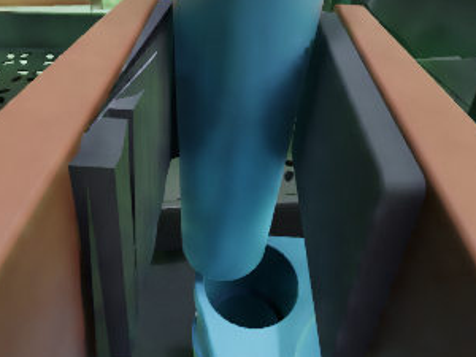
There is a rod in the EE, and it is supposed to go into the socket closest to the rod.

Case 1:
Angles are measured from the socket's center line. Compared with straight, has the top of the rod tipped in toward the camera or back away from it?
It has tipped 7 degrees in toward the camera.
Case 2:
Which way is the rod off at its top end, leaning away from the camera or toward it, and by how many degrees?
Toward the camera, 7°
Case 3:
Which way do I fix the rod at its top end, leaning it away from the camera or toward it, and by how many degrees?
Away from the camera, 7°
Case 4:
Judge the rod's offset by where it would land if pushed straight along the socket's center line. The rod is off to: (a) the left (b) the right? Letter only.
a
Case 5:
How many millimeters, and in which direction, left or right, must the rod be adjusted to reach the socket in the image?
6.6 mm, right
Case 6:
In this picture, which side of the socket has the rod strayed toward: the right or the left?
It has strayed toward the left.
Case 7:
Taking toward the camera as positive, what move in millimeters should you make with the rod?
5.4 mm
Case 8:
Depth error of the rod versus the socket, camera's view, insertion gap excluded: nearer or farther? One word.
farther
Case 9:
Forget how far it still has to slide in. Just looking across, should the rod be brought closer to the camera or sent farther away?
closer
